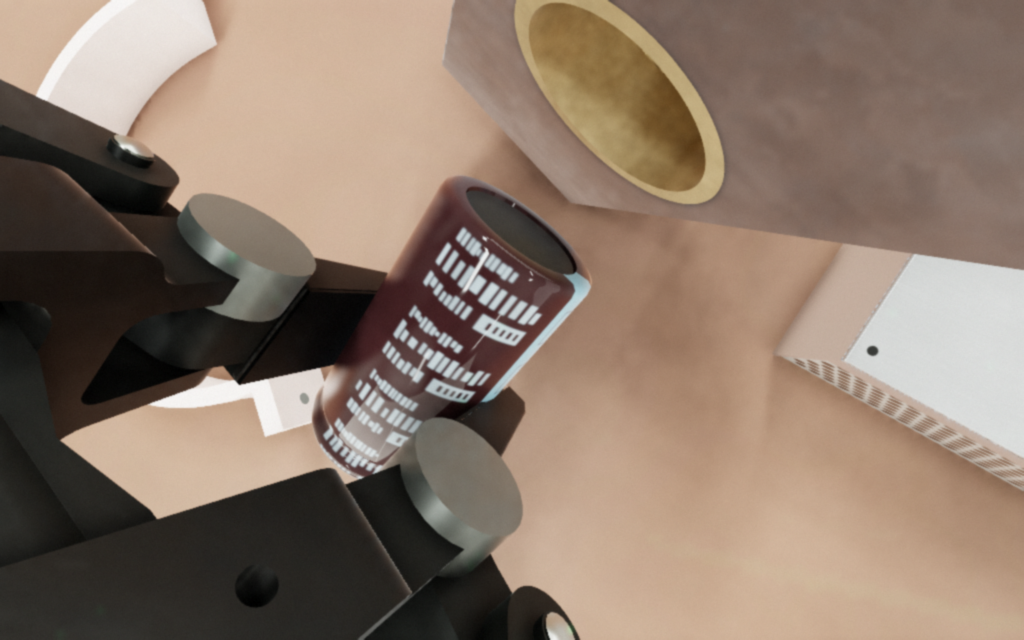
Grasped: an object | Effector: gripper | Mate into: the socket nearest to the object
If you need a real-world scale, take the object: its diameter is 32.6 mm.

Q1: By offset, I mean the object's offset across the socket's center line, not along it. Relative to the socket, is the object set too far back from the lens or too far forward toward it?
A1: Too far back from the lens, 1.1 mm.

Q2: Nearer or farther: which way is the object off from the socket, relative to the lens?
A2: Farther

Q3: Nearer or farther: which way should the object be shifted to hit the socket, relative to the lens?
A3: Nearer

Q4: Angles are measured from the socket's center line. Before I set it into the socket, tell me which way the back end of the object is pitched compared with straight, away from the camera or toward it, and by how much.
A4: Away from the camera by 20°

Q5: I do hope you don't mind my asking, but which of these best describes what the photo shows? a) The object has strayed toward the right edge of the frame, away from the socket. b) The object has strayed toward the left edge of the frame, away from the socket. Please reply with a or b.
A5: a

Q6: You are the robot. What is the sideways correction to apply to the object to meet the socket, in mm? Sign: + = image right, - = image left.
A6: -2.4 mm

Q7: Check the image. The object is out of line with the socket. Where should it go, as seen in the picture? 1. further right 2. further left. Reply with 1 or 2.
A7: 2
